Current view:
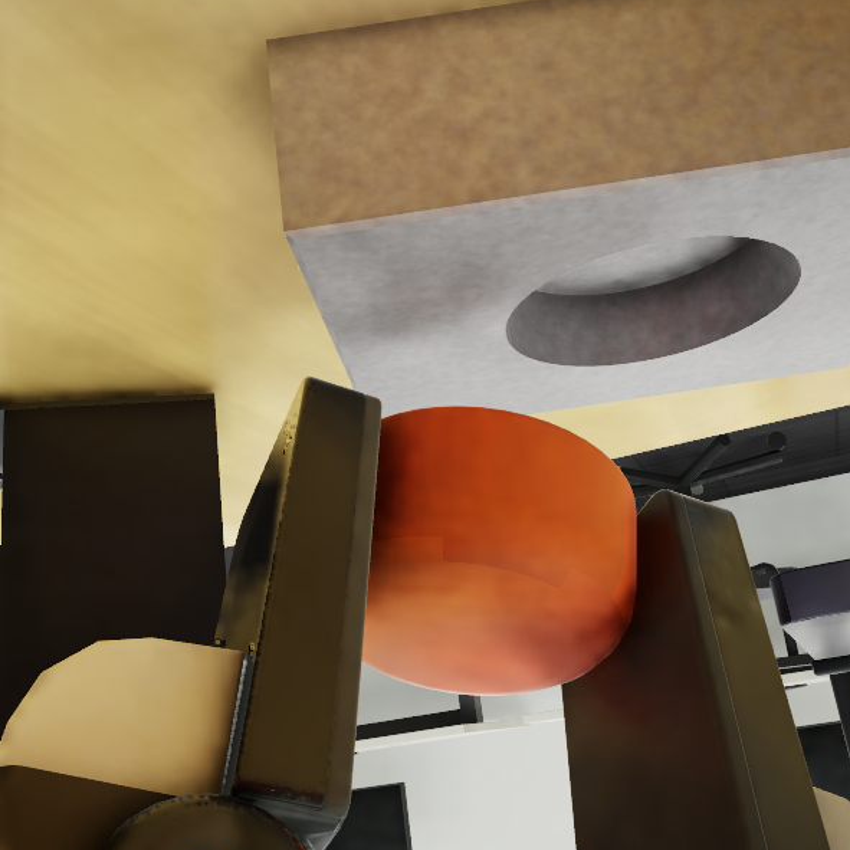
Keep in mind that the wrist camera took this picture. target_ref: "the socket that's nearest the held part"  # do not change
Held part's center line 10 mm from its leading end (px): (466, 593)
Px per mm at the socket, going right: 9.6
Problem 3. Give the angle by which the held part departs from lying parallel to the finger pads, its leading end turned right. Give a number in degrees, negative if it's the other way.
2
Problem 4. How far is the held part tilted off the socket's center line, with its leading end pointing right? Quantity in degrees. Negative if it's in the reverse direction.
10
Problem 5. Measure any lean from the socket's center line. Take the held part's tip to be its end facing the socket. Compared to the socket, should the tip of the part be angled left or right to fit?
Left.
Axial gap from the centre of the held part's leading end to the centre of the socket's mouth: 18.9 mm
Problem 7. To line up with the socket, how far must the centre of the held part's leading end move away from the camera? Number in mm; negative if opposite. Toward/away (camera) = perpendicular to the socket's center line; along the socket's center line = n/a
7.7
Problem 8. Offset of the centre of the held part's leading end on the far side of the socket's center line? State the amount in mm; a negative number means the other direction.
-7.7
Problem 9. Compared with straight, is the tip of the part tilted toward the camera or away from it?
The tip is tilted 22° away from the camera.
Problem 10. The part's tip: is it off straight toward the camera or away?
Away, by 22°.
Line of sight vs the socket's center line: 68°
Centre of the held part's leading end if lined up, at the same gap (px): (688, 481)
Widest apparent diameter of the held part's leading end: 313 px
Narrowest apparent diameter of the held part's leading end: 173 px
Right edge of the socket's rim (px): (799, 281)
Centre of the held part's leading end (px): (478, 499)
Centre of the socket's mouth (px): (650, 309)
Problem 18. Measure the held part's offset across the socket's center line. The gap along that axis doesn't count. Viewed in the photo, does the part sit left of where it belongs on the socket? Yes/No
Yes
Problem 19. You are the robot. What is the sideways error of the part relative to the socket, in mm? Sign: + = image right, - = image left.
-20.4 mm
